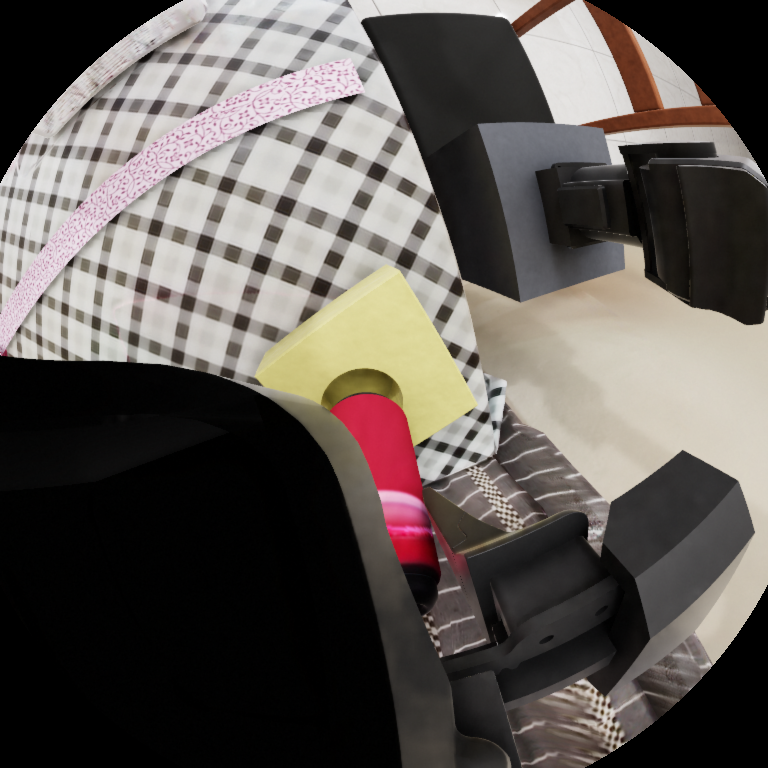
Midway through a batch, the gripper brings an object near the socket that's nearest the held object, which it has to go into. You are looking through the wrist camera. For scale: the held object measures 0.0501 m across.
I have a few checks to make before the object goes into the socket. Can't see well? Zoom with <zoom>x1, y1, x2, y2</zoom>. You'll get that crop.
<zoom>280, 330, 440, 490</zoom>
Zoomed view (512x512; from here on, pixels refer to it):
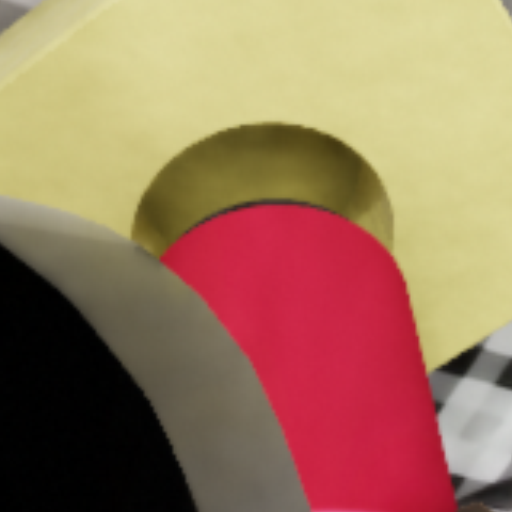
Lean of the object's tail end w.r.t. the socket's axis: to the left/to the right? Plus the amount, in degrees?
Left, 3°
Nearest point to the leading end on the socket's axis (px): (268, 263)
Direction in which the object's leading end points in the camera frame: [-0.12, -0.47, 0.87]
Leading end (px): (271, 298)
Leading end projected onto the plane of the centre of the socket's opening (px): (267, 278)
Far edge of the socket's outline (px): (286, 345)
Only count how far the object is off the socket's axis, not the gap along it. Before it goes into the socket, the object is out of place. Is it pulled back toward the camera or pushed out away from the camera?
Pushed out
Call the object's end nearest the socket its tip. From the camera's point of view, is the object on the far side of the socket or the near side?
The far side
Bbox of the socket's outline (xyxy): [131, 122, 393, 348]
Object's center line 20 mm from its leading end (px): (279, 365)
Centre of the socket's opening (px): (264, 243)
